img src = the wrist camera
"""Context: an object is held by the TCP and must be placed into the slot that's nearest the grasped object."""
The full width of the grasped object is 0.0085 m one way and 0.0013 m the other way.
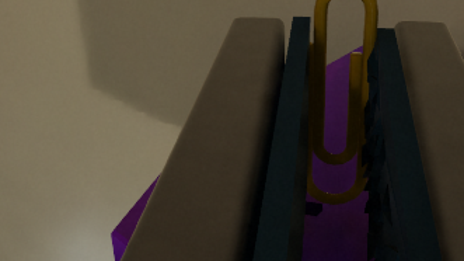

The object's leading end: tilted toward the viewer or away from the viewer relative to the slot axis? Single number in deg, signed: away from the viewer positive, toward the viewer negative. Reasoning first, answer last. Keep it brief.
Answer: If it were straight, the object would be seen about 56° from end-on
It's seen about 55° from end-on
Its tail end leans 56 - 55 = 1° toward the viewer, so its leading end points away from the viewer
Answer: +1
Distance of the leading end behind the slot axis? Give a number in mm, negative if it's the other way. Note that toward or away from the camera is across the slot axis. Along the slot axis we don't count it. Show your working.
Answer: Leading end at [332, 204], slot at [285, 204]
Gap along the axis ≈ 1.9 mm
Pushed straight in, it lands at [332, 216]
Its miss has a component of 11.9 px toward the viewer
Scale that way ≈ 4.31 px/mm
Offset = 11.9 / 4.31 = 2.8 mm
Answer: -2.8
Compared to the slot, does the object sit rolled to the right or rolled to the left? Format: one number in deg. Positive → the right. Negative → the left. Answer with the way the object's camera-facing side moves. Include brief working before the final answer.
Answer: Across its leading end, its midline runs from [308, 203] to [358, 205]
Matched to the slot, that would run from [308, 200] to [357, 208]
So it's rolled about 11° to the right
Answer: +11
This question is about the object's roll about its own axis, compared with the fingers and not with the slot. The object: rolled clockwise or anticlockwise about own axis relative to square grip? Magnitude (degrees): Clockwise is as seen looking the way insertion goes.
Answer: Clockwise, 2°
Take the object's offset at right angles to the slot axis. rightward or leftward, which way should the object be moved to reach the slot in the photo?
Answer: leftward
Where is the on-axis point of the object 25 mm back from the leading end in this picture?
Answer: [339, 18]
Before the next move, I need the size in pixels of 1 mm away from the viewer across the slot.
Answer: 4.2
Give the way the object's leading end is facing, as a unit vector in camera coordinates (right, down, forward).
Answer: [-0.01, 0.85, 0.52]
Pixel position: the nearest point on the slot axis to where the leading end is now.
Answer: [284, 192]
